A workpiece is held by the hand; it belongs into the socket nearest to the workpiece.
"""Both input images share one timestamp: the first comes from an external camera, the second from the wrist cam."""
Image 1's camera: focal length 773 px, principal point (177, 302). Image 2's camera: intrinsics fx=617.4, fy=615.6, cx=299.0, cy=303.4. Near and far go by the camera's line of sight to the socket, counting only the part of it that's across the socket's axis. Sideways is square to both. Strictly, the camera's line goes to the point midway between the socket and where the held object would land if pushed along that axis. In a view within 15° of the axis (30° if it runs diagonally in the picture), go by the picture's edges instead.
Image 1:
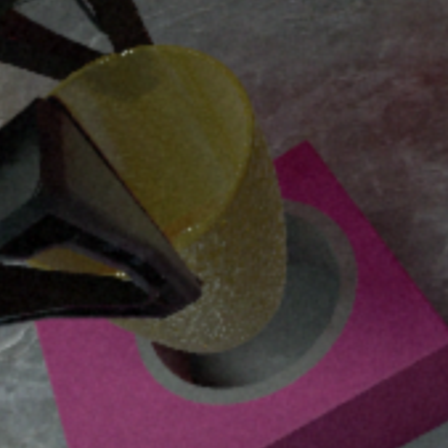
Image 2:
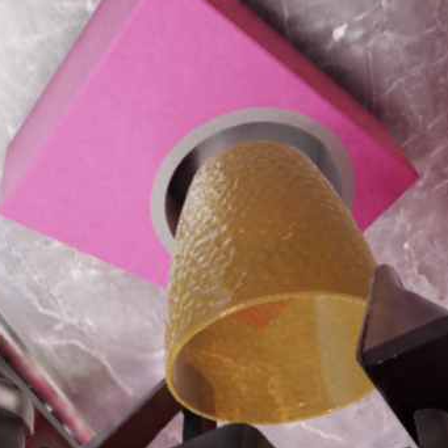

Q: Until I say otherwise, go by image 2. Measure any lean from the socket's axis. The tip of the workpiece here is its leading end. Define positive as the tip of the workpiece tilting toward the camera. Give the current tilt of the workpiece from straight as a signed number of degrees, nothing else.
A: 6.4
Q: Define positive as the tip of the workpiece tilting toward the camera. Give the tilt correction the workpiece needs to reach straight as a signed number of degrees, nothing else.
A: -6.4
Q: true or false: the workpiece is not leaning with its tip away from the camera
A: true
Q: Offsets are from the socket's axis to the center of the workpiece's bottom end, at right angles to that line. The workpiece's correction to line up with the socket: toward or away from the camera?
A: Away
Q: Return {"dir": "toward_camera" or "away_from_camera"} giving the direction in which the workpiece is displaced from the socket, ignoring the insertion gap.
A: {"dir": "toward_camera"}
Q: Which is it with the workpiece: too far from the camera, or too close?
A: Too close to the camera, 7.9 mm.
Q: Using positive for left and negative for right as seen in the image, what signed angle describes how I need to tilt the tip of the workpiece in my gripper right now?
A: 6.0°
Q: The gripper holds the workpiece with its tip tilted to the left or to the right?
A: The tip is tilted to the right.
